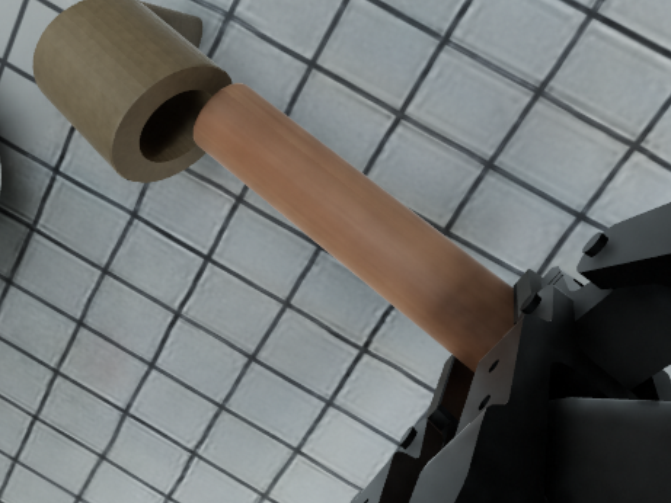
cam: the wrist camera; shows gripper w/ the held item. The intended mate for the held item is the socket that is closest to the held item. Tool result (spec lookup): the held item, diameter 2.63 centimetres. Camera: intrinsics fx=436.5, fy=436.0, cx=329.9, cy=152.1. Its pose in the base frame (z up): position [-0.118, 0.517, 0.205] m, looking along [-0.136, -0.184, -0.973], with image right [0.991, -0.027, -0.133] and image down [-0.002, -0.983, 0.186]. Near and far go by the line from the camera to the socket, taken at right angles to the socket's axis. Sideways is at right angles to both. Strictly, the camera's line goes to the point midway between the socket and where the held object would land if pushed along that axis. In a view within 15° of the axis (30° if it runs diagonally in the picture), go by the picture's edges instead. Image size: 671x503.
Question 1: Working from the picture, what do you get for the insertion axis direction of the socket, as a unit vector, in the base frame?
[-0.77, 0.55, -0.33]
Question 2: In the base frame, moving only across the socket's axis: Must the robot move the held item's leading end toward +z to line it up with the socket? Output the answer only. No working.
yes
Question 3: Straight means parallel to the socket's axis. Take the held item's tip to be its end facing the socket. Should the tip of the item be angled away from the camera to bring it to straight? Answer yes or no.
yes
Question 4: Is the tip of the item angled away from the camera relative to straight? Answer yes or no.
no
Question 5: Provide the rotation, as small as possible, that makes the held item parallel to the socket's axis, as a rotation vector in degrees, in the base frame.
[-5, -7, 0]
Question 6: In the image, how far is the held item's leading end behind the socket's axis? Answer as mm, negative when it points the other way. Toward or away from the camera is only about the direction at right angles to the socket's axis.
4.0
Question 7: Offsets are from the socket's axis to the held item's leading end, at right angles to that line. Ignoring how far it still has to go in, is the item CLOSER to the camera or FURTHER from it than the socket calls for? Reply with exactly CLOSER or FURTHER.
FURTHER
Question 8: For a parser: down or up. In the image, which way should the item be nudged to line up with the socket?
down
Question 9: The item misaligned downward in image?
No
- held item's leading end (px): x=219, y=112
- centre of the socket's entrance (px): x=179, y=127
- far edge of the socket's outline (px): x=199, y=142
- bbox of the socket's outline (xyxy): [139, 89, 215, 162]
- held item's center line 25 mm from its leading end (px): x=274, y=156
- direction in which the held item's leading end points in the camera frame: [-0.78, -0.60, 0.19]
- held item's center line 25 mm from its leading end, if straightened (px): x=269, y=156
